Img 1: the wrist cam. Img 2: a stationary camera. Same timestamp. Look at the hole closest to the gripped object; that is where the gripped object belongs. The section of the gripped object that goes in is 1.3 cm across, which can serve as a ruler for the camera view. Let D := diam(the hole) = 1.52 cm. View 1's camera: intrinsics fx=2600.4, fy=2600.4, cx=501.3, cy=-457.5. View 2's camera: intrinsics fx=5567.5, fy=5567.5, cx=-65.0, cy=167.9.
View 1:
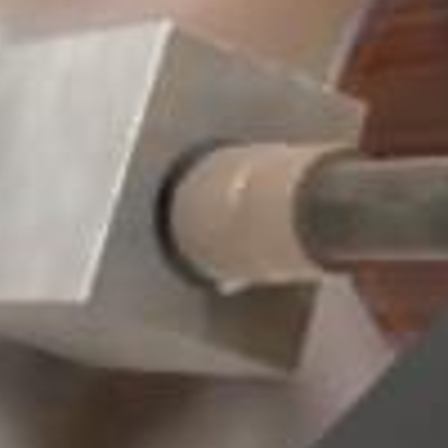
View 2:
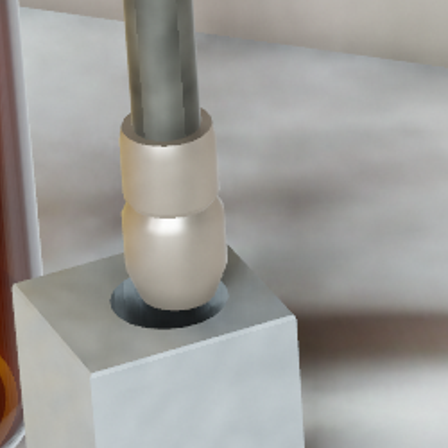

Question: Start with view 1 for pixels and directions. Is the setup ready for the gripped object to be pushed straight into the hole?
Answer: No. Shift the gripped object 1.9 mm further from the camera. Then guide it straight in.
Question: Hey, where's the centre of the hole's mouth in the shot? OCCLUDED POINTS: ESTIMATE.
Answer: [220, 215]
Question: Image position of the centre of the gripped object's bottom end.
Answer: [208, 215]
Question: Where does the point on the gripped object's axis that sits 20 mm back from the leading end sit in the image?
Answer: [312, 212]
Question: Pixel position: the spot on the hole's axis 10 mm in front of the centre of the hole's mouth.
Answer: [271, 213]
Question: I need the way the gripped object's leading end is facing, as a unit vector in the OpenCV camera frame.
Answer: [-0.58, 0.22, 0.78]
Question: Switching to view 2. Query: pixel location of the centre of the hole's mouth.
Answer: [169, 298]
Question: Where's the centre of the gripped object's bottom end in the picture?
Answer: [178, 297]
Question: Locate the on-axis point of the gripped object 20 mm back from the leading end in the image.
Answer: [169, 162]
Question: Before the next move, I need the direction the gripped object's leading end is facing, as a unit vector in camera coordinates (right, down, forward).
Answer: [0.08, 0.87, 0.49]
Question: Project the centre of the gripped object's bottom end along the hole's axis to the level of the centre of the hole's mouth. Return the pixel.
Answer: [179, 303]
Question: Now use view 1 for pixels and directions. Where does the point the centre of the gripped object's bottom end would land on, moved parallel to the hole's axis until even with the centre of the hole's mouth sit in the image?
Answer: [204, 215]
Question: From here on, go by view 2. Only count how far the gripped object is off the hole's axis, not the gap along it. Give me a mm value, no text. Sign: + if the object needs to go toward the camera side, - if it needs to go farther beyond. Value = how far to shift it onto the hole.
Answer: -1.4
